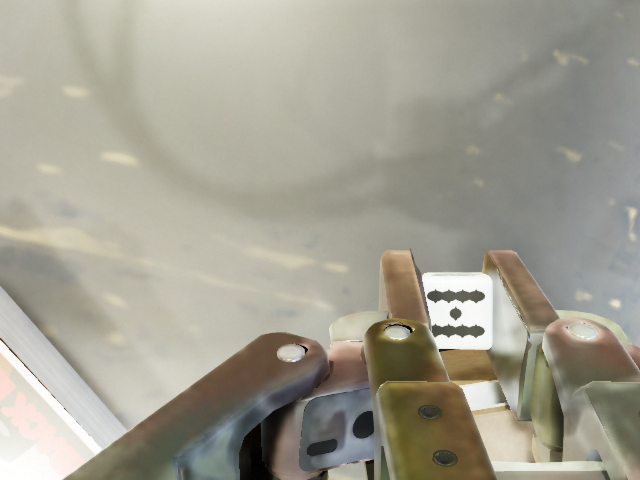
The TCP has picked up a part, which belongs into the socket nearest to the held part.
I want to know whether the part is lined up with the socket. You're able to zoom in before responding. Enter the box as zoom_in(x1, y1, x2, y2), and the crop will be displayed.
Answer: zoom_in(360, 230, 600, 470)
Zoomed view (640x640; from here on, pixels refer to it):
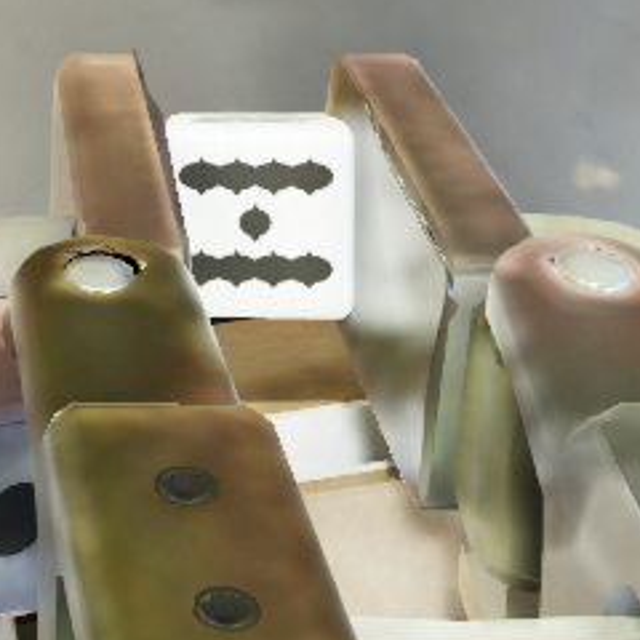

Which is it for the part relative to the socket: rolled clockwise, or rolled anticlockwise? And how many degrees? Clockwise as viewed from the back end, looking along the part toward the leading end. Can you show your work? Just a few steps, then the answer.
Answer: Across its leading end, its midline runs from (161, 302) to (348, 306)
Matched to the socket, that would run from (162, 304) to (347, 303)
So it's rolled about 9° clockwise
So: Clockwise, 9°

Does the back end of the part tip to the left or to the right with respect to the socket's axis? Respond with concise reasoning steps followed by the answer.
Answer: Leading end at (254, 304)
10 mm back along its center line: (253, 186)
If it were straight, that would be at (236, 188)
The difference has a component of 17.4 px to the right
At about 11.95 px/mm, that's 17.4 / 11.95 = 1.5 mm
Its back end leans asin(1.5 / 10) = 9° that way, so its leading end points to the left
So: Right

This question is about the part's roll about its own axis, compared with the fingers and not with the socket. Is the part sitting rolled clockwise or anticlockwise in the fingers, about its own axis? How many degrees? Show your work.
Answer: Across its leading end, its midline runs from (161, 302) to (348, 306)
Square in the fingers, that would run from (162, 305) to (346, 303)
So it's rolled about 10° clockwise
So: Clockwise, 10°

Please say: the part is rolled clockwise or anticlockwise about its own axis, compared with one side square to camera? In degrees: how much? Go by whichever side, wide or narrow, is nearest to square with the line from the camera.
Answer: 0°

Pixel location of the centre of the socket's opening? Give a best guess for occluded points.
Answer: (325, 439)

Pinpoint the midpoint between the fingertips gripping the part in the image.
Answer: (230, 156)

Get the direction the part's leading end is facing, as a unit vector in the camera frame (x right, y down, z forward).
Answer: [0.01, 1.00, 0.02]

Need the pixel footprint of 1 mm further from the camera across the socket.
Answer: 3.1

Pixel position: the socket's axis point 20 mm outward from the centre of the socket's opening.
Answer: (289, 207)

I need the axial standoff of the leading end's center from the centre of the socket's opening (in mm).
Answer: 12.3 mm

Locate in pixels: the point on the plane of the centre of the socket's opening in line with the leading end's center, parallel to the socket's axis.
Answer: (276, 446)

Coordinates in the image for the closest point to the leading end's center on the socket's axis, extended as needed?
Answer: (303, 297)
